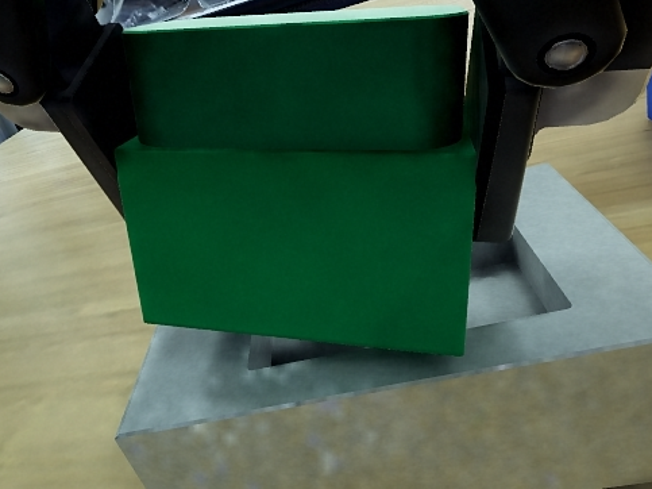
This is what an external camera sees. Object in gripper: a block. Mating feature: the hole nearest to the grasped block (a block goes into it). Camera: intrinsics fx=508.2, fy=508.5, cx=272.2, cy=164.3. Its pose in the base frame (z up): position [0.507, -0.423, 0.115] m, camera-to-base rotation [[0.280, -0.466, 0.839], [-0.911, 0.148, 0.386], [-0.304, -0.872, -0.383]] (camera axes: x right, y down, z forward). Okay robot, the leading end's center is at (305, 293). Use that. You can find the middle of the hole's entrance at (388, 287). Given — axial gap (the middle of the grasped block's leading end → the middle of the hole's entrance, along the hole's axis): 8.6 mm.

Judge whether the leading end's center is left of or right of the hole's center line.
Left
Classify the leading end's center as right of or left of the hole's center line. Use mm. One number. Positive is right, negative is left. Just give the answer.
-18
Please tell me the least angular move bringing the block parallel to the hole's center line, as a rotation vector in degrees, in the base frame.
[-12, -8, 0]
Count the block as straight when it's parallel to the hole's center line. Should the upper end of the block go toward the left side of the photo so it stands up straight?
Yes
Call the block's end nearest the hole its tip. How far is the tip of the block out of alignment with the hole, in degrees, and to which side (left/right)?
14 degrees, left
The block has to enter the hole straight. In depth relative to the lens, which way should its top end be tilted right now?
Toward the lens
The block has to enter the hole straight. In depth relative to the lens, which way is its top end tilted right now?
Away from the lens
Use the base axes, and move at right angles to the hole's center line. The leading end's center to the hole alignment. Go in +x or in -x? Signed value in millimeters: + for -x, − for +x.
-11
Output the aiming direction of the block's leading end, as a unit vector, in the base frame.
[-0.14, 0.21, -0.97]
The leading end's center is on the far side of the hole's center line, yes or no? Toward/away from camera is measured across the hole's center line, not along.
No
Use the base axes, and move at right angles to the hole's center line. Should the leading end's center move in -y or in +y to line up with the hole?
-y
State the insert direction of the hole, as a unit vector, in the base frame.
[0.00, 0.00, -1.00]
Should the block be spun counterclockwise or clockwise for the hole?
Counterclockwise
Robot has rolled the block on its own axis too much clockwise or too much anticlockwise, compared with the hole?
clockwise
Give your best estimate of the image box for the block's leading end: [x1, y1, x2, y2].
[141, 249, 464, 358]
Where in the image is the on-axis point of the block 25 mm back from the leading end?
(299, 187)
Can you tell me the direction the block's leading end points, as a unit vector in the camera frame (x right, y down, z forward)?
[0.07, 0.94, 0.33]
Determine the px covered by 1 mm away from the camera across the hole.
2.9
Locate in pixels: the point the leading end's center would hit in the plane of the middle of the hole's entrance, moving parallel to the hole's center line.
(315, 322)
